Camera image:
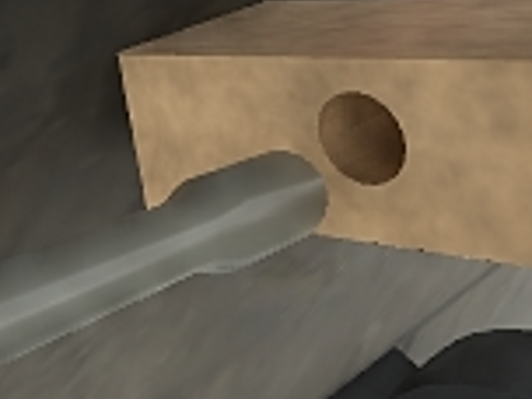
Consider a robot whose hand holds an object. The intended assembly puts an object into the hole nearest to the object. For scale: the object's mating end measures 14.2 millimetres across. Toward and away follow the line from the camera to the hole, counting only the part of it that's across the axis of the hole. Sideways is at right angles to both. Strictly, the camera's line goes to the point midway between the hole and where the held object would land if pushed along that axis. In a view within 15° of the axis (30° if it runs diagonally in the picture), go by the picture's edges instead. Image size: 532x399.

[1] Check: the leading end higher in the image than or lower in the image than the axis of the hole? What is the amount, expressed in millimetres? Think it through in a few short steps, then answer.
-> Leading end at (283, 194), hole at (360, 138)
Gap along the axis ≈ 23.2 mm
Pushed straight in, it lands at (366, 153)
Its miss has a component of 16.2 px down in the image
Scale that way ≈ 6.07 px/mm
Offset = 16.2 / 6.07 = 2.7 mm
Answer: Lower, 2.7 mm
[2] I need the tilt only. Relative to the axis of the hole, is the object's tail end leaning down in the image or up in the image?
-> Up
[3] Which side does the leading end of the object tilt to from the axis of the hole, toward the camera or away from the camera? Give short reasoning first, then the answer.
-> Leading end at (283, 194)
50 mm back along its center line: (139, 254)
If it were straight, that would be at (63, 302)
The difference has a component of 74.2 px toward the camera
At about 4.59 px/mm, that's 74.2 / 4.59 = 16.2 mm
Its tail end leans asin(16.2 / 50) = 19° that way, so its leading end points away from the camera
Answer: Away
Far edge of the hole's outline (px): (326, 155)
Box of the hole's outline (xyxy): [317, 91, 406, 185]
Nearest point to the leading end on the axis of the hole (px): (277, 178)
